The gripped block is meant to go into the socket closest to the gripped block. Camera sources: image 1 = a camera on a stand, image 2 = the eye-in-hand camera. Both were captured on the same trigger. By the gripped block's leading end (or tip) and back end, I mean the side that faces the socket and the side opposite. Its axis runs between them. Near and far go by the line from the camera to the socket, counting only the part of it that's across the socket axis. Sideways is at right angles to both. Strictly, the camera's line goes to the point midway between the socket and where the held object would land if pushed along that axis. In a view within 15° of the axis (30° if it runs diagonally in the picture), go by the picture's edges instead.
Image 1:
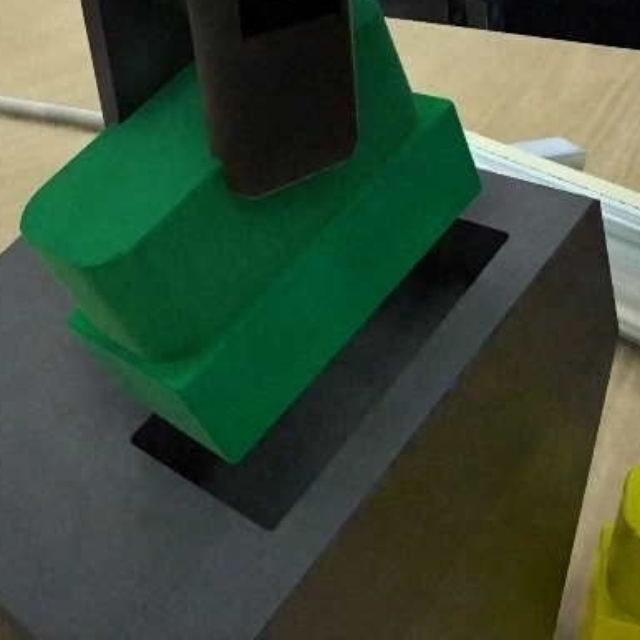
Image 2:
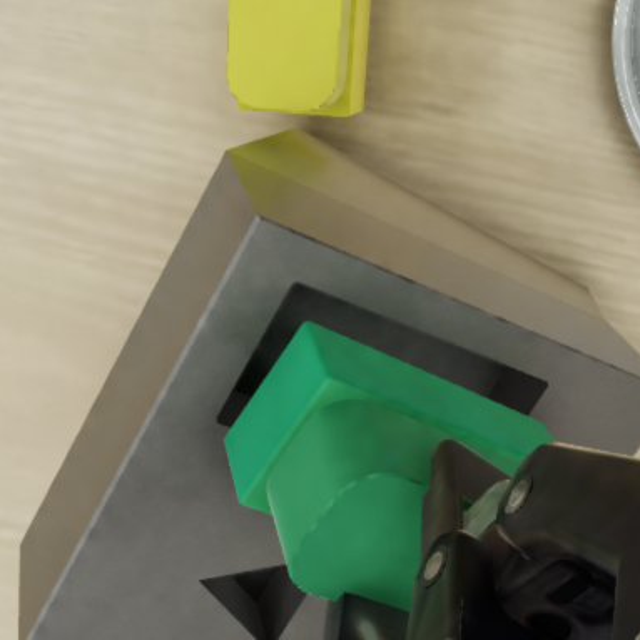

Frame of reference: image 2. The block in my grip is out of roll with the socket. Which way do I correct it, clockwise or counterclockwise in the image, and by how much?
Counterclockwise, by 3°.

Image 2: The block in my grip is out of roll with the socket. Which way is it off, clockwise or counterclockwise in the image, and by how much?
Clockwise, by 3°.

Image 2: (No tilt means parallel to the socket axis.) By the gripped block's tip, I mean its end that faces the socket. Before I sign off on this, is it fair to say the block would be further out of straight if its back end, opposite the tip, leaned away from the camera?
Yes

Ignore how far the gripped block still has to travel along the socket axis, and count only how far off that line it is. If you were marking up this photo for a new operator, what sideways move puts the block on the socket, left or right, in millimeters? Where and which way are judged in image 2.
Right, 2.8 mm

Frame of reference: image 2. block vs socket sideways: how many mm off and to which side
2.8 mm, left

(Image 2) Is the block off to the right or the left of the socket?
It's off to the left.

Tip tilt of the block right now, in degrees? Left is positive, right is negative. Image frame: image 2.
-2°

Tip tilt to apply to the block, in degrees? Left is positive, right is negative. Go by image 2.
+2°

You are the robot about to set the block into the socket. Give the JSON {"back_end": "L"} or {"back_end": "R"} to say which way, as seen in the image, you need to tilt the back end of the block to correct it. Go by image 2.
{"back_end": "R"}
